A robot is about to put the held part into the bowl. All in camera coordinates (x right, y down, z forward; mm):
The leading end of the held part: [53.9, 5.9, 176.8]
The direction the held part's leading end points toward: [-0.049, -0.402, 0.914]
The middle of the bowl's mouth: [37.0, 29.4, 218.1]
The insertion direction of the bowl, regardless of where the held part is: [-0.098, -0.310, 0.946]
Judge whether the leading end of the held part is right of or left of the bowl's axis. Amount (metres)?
0.0136 m right

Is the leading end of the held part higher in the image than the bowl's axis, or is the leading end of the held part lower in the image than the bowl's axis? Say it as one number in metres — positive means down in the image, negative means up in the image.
-0.0351

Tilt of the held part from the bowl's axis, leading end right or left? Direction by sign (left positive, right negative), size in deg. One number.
-3

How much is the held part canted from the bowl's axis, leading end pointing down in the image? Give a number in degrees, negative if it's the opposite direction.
-6
